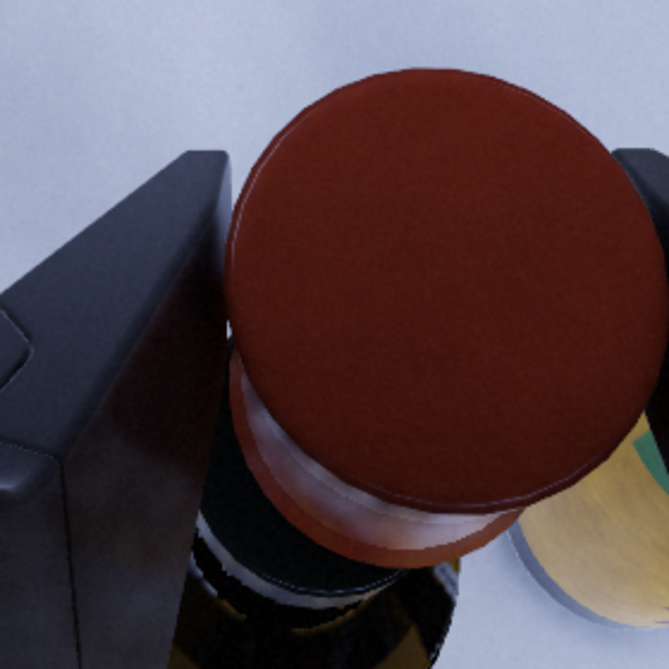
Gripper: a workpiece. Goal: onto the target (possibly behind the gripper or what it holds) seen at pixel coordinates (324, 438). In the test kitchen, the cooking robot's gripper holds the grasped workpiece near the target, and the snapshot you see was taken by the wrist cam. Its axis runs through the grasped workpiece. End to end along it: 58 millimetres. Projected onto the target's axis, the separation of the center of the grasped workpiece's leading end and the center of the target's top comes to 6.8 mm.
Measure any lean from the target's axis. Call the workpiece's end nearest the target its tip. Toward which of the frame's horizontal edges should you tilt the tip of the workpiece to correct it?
Toward the bottom edge

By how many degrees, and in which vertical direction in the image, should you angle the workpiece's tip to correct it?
5° down

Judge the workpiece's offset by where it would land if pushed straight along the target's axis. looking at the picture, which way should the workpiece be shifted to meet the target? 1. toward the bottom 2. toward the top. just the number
1
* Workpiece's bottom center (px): (394, 382)
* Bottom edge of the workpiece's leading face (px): (401, 570)
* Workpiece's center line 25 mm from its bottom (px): (411, 341)
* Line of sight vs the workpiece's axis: 10°
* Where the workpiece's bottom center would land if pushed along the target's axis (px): (386, 396)
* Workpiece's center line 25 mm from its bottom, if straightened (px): (432, 317)
